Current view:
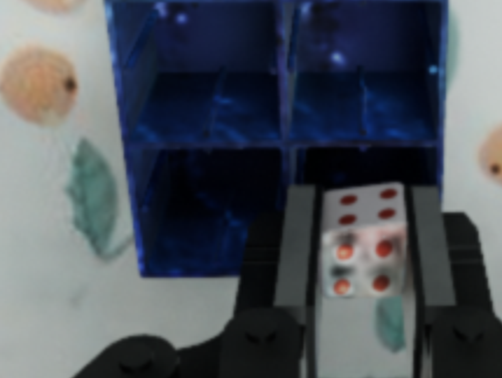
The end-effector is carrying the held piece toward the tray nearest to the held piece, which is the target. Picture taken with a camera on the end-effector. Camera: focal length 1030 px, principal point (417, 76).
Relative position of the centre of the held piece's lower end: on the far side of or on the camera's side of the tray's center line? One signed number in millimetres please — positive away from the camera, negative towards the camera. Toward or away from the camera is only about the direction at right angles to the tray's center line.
-0.2

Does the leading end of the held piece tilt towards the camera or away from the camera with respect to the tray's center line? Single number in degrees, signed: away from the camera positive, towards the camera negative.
-1

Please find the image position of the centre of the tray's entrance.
(363, 210)

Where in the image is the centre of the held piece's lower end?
(363, 216)

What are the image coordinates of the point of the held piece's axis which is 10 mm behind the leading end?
(364, 244)

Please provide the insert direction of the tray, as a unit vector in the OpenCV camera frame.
[-0.07, -0.41, 0.91]

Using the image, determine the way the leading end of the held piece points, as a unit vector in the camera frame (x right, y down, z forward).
[-0.06, -0.42, 0.91]

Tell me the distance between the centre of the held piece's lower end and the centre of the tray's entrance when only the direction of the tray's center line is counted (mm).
2.6

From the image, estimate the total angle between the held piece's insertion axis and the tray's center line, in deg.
1
